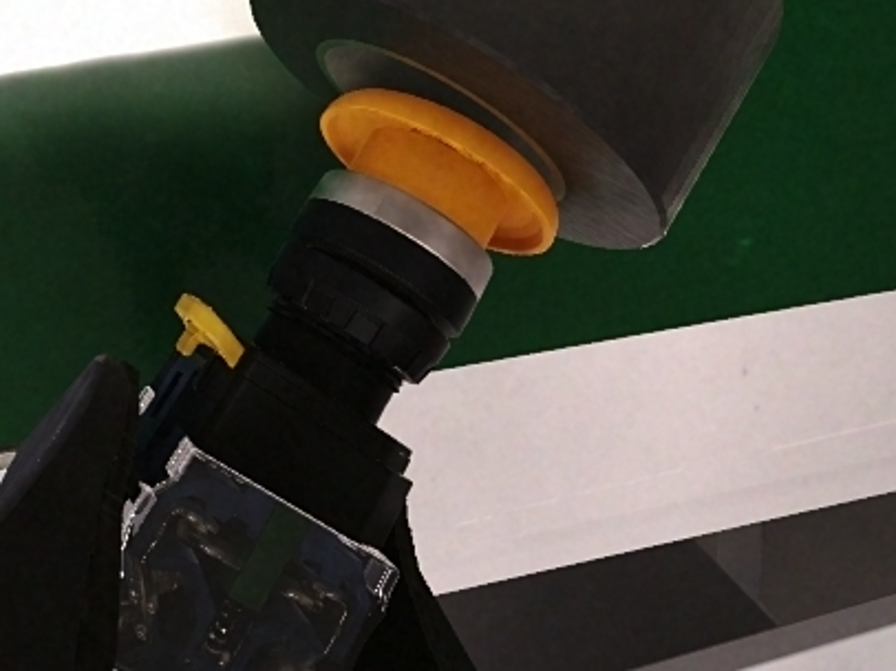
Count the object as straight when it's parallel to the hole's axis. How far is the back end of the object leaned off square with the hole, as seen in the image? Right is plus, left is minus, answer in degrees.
2°
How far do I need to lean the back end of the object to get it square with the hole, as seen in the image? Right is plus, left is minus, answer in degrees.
-2°
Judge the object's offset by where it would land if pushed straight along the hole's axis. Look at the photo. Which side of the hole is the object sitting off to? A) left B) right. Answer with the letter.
B
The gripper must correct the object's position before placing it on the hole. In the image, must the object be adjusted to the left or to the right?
To the left
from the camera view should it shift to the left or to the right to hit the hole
to the left
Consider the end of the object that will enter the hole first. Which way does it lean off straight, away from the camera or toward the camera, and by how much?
Away from the camera, 8°
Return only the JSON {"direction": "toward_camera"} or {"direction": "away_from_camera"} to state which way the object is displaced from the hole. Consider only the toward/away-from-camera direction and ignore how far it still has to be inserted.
{"direction": "away_from_camera"}
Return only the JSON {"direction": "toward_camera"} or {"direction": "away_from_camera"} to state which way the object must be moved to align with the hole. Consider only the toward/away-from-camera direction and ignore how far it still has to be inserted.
{"direction": "toward_camera"}
